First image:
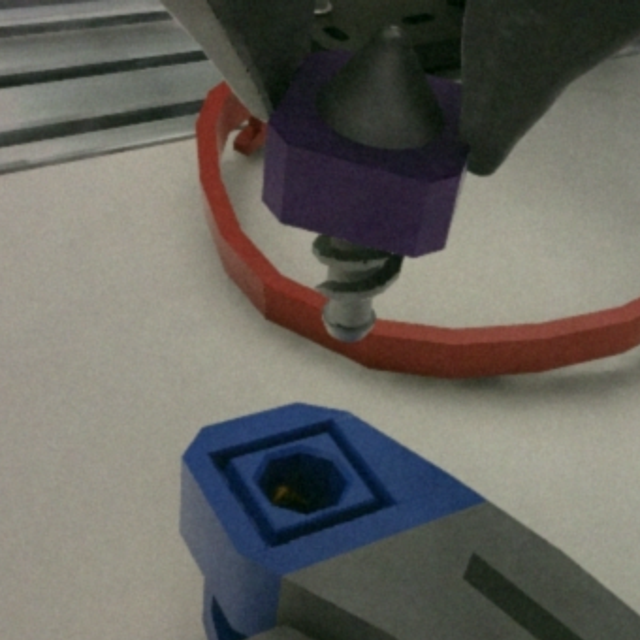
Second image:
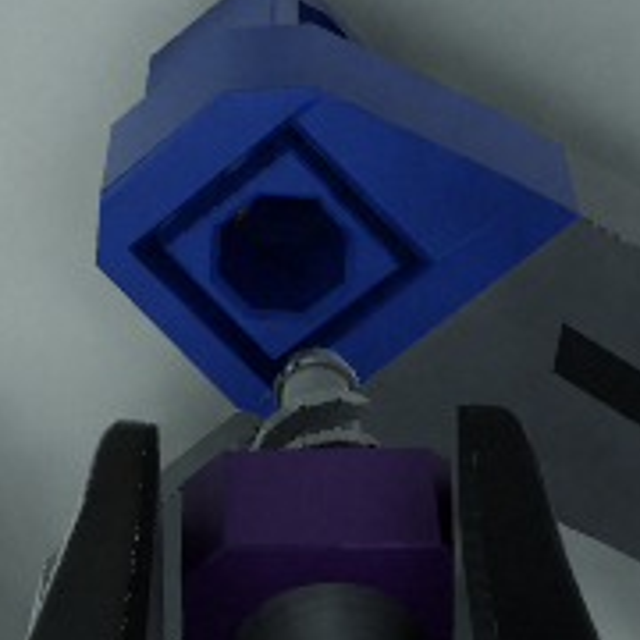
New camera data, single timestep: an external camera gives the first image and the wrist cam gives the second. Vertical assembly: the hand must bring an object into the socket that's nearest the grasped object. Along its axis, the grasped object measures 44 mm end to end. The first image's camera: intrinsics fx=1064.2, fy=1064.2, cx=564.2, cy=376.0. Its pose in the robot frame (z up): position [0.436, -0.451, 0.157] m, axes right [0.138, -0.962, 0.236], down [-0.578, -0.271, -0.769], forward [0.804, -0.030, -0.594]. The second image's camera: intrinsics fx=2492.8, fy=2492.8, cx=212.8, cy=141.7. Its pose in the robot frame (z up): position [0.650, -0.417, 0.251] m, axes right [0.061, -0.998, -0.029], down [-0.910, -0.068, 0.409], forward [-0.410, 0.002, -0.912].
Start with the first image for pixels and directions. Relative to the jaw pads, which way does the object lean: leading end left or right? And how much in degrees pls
left, 2.1°
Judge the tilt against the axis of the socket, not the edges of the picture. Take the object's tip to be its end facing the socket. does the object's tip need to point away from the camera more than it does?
no
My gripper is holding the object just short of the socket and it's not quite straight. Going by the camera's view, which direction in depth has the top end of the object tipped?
Toward the camera
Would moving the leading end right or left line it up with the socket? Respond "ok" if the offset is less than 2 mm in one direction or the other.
left
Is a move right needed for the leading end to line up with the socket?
no
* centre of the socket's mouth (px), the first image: (303, 478)
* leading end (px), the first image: (346, 329)
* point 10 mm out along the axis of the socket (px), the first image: (310, 427)
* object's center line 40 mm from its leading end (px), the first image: (388, 64)
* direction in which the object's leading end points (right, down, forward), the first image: [-0.25, 0.68, 0.69]
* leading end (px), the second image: (314, 371)
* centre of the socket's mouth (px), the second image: (282, 257)
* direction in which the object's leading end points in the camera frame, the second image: [0.00, -0.52, 0.85]
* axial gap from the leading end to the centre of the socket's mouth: 26.1 mm
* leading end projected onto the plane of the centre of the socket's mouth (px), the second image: (312, 231)
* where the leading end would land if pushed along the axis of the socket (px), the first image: (326, 470)
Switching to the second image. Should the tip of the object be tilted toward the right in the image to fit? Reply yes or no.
yes
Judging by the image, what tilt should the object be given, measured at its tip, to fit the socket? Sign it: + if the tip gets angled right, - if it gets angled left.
1.6°
